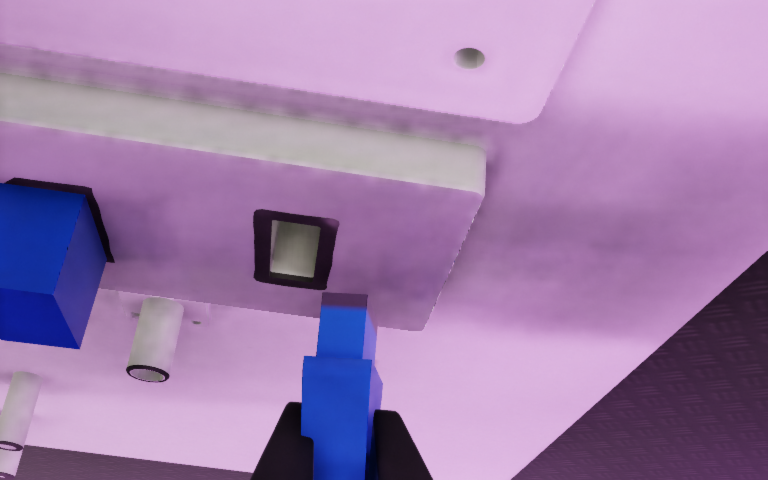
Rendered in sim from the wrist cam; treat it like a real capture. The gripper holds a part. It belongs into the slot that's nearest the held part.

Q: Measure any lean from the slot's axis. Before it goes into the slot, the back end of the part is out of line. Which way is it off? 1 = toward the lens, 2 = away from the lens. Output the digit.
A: 2
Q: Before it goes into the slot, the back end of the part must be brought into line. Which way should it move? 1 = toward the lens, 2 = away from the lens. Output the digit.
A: 1
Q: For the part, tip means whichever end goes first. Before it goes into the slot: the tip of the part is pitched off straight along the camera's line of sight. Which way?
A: Toward the lens
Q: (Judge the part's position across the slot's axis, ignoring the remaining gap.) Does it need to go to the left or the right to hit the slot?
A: left
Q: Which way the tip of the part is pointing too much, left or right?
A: It points too much to the left.
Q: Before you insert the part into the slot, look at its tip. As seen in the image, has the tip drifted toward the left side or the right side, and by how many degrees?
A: The left side, 2.1 degrees
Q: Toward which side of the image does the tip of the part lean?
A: Left
